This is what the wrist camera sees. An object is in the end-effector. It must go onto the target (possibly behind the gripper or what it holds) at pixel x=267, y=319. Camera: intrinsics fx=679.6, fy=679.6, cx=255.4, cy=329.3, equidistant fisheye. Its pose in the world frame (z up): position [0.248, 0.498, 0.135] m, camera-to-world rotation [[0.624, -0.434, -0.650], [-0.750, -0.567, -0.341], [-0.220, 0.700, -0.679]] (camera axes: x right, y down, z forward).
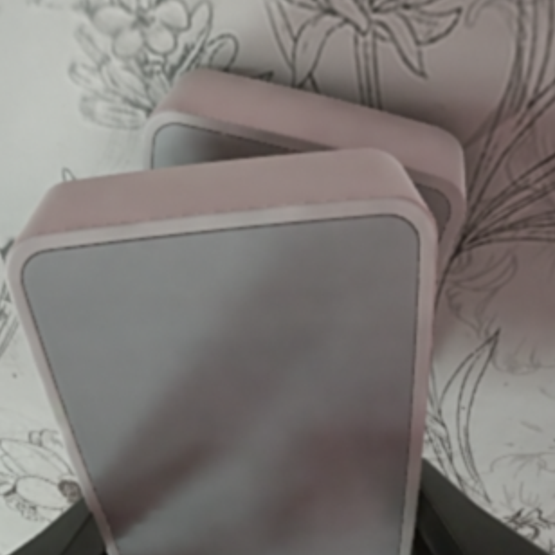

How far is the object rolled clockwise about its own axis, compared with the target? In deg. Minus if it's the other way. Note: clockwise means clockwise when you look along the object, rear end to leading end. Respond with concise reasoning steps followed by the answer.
Across its leading end, its midline runs from (90, 395) to (400, 366)
Matched to the target, that would run from (86, 363) to (394, 398)
So it's rolled about 15° counterclockwise
Answer: -15

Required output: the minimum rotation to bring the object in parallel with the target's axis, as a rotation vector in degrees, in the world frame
[-4, -18, 0]

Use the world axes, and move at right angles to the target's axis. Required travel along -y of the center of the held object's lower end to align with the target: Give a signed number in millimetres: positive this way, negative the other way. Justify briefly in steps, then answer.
Move right ≈ 0.9 mm, along [0.48, -0.88, 0.00]
Move to the far side ≈ 4.2 mm, along [-0.88, -0.48, 0.00]
y: 0.9 × -0.88 + 4.2 × -0.48 = -2.8 mm
Answer: 2.8

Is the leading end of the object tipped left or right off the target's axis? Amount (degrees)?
left, 12°

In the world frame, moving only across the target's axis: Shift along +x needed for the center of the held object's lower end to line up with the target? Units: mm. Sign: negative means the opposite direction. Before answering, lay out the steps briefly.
Move right ≈ 0.9 mm, along [0.48, -0.88, 0.00]
Move to the far side ≈ 4.2 mm, along [-0.88, -0.48, 0.00]
x: 0.9 × 0.48 + 4.2 × -0.88 = -3.3 mm
Answer: -3.3

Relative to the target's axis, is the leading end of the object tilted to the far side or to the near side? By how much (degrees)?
far side, 14°

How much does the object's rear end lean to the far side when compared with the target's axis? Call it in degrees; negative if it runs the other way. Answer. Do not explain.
-14

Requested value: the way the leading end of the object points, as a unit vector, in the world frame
[-0.30, 0.07, -0.95]

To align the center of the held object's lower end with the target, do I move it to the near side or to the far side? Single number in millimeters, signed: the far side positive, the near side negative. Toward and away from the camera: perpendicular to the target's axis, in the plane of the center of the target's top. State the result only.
4.2

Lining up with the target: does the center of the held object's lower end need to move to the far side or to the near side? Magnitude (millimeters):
far side, 4.2 mm

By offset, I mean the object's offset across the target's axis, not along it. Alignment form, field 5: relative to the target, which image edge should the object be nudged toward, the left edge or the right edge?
Right edge

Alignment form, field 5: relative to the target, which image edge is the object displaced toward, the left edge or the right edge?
Left edge

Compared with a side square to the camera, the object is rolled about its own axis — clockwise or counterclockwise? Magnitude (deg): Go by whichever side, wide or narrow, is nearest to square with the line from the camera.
counterclockwise, 5°
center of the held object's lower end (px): (244, 382)
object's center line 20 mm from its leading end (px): (245, 450)
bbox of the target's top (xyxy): [130, 100, 480, 464]
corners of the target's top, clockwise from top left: (140, 100), (480, 188), (351, 464), (130, 403)
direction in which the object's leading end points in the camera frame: [-0.03, -0.57, 0.82]
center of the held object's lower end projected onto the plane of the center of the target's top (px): (267, 306)
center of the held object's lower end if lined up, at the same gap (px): (244, 395)
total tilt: 18°
